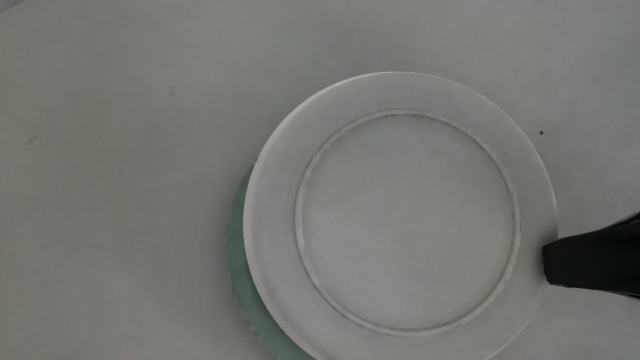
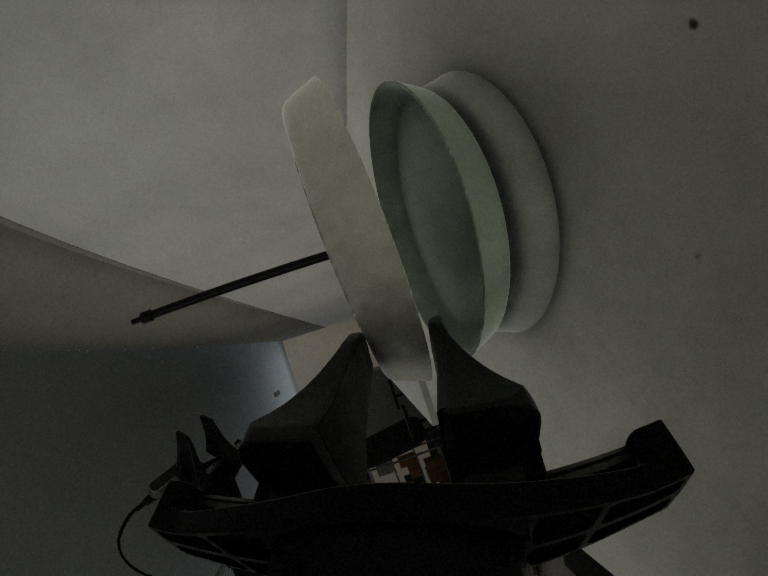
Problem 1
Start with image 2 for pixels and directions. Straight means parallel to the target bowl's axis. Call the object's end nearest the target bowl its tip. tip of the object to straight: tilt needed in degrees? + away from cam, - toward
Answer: +3°
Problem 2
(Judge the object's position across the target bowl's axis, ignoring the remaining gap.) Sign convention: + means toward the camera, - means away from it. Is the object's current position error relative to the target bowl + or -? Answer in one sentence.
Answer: The error is +.
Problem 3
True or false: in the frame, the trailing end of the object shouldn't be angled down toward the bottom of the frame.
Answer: True
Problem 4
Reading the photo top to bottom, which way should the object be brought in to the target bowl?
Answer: Toward the bottom
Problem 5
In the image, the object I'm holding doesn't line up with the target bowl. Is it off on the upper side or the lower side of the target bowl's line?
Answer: upper
